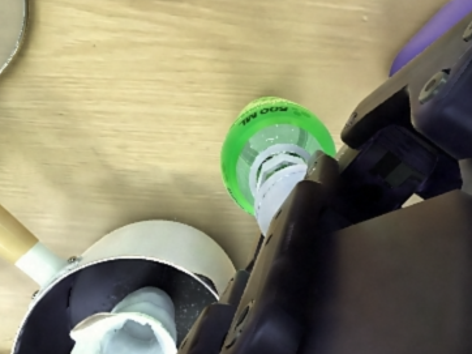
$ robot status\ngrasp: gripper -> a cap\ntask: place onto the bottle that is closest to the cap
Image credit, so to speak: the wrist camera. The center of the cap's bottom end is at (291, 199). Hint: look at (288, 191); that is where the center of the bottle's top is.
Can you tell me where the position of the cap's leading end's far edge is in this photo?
(296, 228)
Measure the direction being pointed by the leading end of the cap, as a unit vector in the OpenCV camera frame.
[-0.37, -0.34, 0.86]
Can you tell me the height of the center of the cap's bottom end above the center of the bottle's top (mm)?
9
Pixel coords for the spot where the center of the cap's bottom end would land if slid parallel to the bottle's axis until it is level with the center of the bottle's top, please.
(288, 192)
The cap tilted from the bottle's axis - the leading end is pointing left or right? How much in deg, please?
12° left
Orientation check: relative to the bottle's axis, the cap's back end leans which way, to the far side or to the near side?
far side
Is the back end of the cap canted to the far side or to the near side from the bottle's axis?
far side
